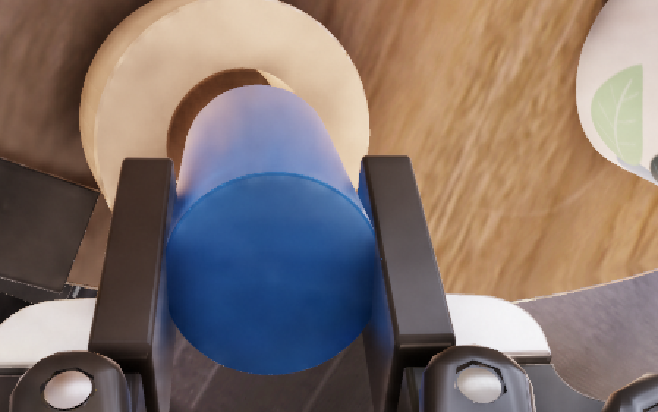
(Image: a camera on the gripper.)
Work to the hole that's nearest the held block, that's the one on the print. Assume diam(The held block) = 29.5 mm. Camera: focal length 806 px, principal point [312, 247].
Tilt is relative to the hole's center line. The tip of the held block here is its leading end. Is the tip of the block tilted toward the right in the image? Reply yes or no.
yes

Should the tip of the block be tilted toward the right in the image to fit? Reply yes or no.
no

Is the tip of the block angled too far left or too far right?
Too far right

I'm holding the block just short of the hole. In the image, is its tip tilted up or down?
Up

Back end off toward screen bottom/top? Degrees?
Toward screen bottom, 2°

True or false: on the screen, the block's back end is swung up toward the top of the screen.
False
